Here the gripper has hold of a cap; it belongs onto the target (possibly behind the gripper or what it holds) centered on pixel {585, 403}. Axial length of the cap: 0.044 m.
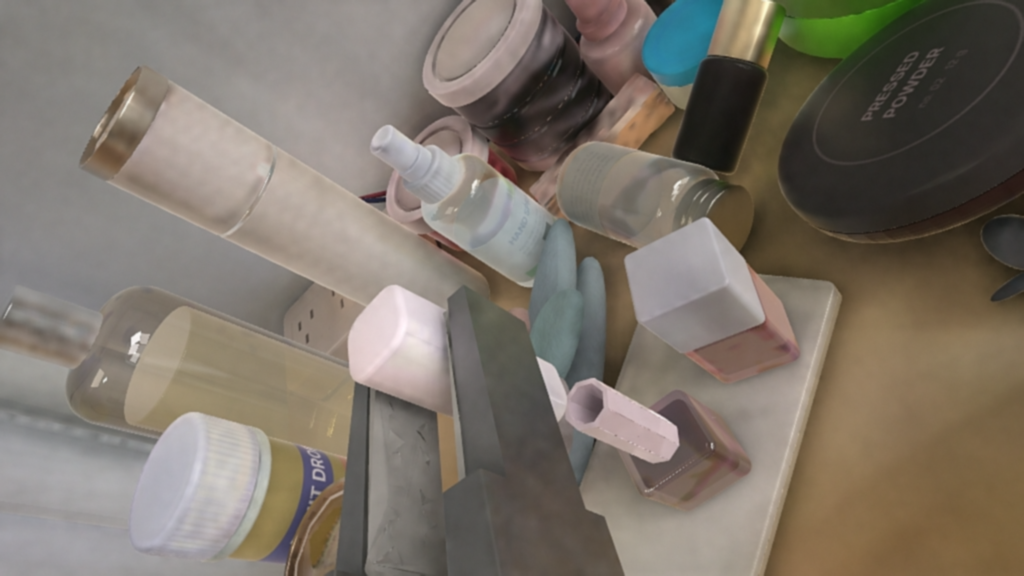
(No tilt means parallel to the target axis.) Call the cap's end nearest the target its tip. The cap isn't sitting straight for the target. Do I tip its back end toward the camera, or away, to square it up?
Toward
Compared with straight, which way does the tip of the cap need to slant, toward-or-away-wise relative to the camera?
Away from the camera
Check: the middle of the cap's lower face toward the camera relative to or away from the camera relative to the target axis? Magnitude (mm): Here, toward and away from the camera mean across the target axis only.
Toward, 9 mm
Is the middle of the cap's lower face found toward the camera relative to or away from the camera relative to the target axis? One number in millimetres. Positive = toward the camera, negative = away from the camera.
+9
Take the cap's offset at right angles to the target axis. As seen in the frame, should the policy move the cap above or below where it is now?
Above
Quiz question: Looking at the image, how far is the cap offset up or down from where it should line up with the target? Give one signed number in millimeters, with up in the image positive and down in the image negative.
-5 mm
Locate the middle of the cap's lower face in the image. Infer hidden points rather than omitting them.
[536, 403]
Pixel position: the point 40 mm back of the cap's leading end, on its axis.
[388, 337]
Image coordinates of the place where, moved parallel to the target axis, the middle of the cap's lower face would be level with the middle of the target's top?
[603, 433]
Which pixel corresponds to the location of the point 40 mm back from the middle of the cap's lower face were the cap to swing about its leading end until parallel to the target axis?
[397, 340]
